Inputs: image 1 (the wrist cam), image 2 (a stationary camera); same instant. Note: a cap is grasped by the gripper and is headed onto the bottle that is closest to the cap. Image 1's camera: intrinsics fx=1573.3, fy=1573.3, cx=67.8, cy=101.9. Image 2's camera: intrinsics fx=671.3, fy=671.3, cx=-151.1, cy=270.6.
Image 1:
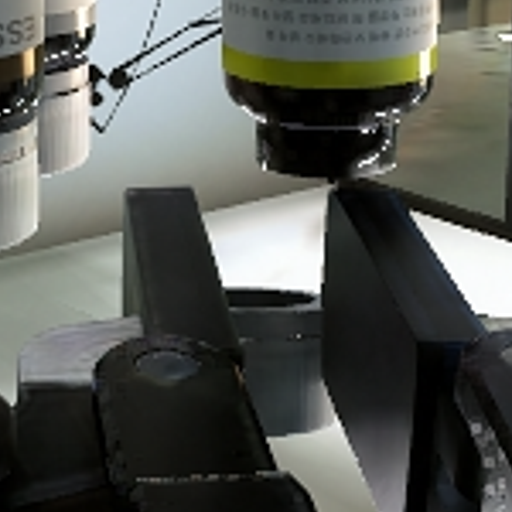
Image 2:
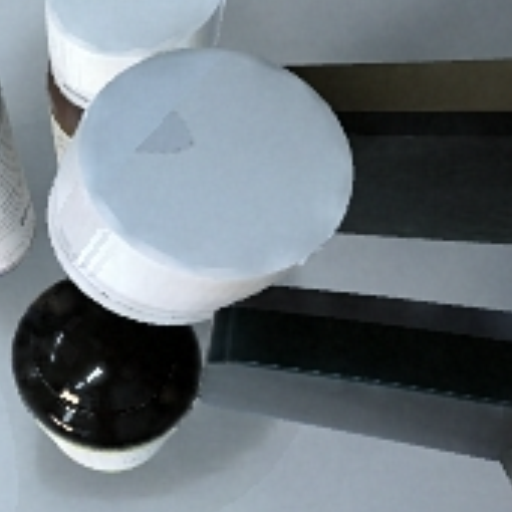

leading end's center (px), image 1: (243, 297)
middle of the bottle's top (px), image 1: (326, 159)
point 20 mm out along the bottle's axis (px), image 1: (323, 323)
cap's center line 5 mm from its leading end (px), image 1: (243, 341)
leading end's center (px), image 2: (158, 219)
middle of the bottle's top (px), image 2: (101, 341)
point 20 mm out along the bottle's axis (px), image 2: (98, 294)
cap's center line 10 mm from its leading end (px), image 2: (195, 176)
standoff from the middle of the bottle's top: 14.9 mm
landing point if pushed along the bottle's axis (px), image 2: (150, 267)
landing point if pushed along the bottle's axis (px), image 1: (244, 171)

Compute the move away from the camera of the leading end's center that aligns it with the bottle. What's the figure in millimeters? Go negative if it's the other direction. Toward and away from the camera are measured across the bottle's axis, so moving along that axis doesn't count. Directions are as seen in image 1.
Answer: 5.7

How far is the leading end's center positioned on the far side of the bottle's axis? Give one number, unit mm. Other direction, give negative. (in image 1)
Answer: -5.7

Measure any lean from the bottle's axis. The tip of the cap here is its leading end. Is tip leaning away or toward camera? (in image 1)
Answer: away

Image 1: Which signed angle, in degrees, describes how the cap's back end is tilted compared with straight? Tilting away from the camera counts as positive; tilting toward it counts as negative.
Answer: -13°

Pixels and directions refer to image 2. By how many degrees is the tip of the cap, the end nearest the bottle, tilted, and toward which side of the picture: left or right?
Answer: 13° to the left

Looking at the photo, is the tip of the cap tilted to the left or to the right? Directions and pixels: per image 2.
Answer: To the left.
